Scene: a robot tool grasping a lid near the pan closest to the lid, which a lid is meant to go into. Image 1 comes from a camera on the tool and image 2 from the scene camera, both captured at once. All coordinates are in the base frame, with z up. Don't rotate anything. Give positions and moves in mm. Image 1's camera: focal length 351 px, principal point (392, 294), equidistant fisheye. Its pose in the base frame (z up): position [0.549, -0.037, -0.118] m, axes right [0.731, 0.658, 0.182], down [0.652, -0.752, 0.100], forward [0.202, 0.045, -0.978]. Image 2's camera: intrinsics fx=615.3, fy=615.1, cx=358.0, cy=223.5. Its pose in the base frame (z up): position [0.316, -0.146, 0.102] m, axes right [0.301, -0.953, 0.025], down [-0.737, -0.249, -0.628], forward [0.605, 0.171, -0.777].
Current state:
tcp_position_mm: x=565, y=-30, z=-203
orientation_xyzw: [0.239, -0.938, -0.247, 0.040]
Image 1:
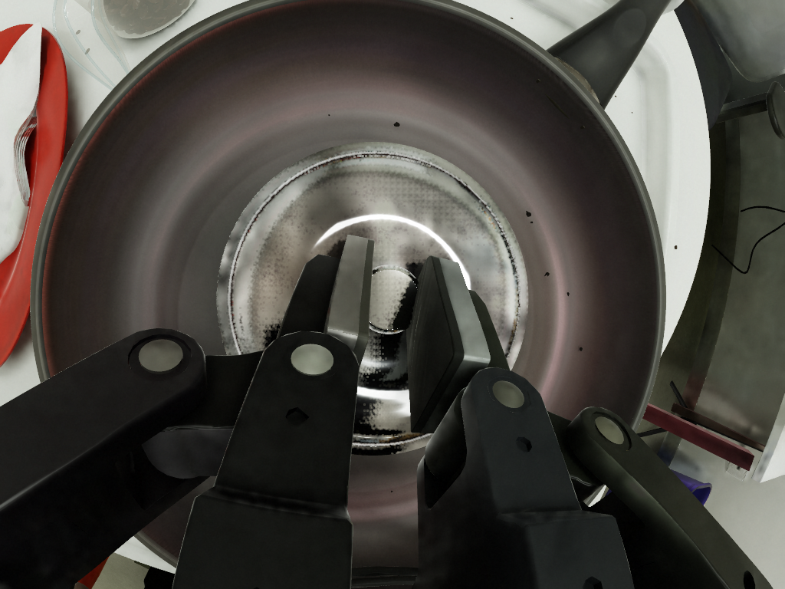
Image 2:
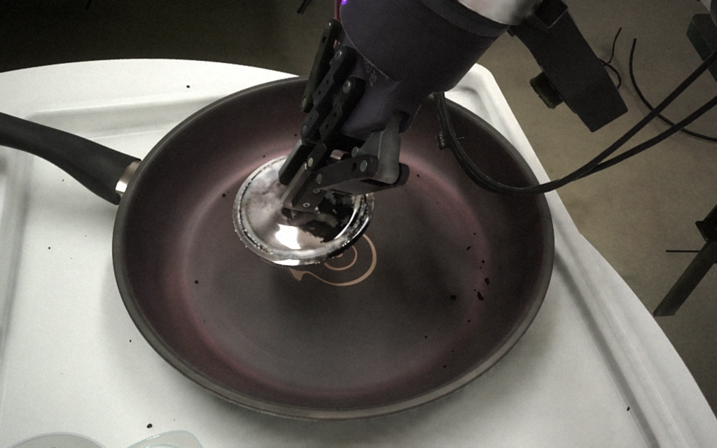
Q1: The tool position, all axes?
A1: x=565, y=-30, z=-203

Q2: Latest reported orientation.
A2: [0.239, -0.938, -0.247, 0.040]
